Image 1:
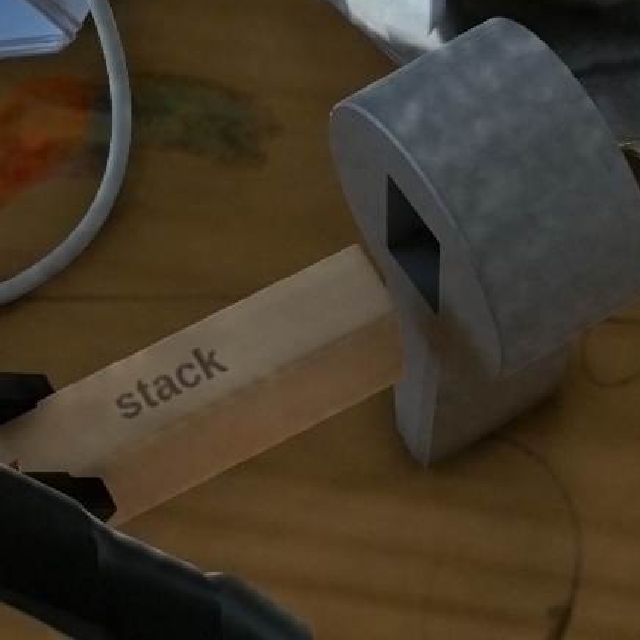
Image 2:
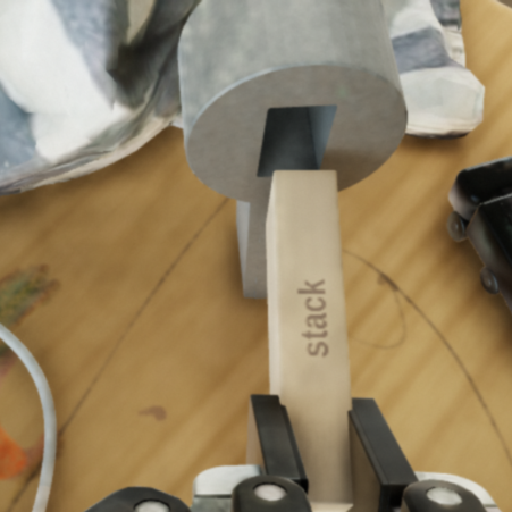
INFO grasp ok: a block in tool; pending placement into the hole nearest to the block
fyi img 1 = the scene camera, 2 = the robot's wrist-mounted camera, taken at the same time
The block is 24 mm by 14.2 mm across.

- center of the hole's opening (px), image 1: (412, 245)
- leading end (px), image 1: (382, 310)
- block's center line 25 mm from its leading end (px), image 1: (243, 381)
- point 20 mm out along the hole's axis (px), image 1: (305, 307)
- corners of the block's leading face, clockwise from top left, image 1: (357, 240), (400, 310), (407, 378), (366, 311)
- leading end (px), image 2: (298, 197)
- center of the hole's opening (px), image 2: (294, 143)
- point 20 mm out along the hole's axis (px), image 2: (305, 216)
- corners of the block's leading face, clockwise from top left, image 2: (273, 169), (336, 168), (321, 223), (265, 223)
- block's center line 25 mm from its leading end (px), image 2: (303, 291)
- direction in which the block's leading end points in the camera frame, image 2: [0.03, -0.92, 0.39]
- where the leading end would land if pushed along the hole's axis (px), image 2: (295, 174)
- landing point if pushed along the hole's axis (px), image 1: (418, 290)

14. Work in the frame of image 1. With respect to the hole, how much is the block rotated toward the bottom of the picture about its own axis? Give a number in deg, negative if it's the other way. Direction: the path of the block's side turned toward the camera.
-2

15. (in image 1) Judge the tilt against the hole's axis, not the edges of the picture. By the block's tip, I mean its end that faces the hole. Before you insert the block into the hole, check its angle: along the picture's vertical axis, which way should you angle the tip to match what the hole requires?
Up

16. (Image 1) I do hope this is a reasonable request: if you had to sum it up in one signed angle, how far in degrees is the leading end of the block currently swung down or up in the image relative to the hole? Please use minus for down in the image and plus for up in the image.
-3°

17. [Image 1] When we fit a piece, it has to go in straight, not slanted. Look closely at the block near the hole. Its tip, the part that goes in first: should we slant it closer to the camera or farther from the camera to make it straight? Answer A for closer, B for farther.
B

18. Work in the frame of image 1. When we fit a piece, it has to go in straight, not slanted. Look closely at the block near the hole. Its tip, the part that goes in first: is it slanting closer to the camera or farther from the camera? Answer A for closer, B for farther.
A

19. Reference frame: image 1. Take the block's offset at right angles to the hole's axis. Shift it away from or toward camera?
Toward

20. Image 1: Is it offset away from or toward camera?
Away

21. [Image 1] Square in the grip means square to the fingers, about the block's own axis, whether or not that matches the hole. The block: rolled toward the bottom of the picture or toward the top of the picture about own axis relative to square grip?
up
